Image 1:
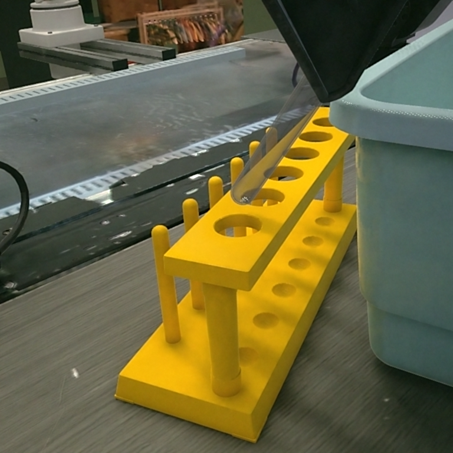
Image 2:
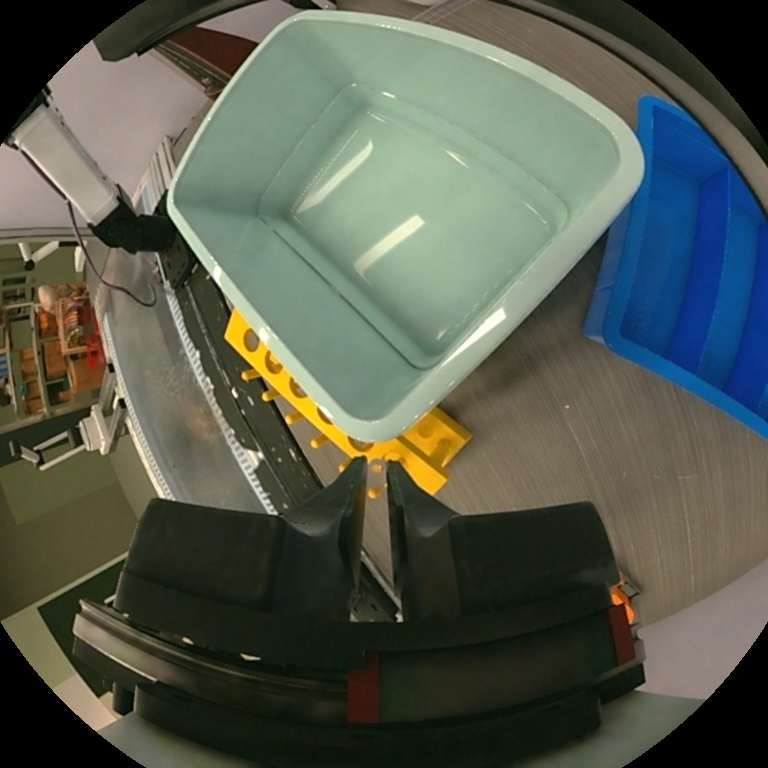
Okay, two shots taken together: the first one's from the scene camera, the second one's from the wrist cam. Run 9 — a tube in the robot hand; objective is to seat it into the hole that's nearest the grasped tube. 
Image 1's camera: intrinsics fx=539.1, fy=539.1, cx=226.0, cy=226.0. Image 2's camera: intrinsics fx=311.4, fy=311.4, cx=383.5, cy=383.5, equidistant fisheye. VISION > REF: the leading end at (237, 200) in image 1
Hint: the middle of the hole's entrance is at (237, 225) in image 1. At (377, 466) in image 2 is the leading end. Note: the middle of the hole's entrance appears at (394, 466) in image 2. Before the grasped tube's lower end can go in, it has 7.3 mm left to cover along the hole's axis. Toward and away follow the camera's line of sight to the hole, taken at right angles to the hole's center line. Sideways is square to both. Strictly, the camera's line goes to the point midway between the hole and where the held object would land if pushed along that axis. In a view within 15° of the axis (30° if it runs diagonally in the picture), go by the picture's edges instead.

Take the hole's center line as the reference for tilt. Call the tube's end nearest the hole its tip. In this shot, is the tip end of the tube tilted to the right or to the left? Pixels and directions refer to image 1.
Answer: It's tilted to the left.
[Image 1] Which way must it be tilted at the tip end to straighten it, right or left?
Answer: right
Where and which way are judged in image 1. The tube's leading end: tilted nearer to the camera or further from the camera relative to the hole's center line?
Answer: Further
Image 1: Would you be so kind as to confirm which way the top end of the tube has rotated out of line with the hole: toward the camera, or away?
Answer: Toward
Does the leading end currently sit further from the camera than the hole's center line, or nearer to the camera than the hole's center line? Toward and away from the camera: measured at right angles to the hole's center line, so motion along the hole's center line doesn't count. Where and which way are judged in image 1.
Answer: Further
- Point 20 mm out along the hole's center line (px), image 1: (235, 184)
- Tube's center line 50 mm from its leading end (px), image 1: (291, 120)
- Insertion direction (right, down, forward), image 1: [0.05, 0.88, 0.47]
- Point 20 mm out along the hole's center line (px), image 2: (382, 479)
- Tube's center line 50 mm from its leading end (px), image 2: (376, 471)
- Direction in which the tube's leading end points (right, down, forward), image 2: [-0.02, 0.20, 0.98]
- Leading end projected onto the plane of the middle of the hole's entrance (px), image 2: (381, 461)
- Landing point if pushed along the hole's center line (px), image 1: (238, 214)
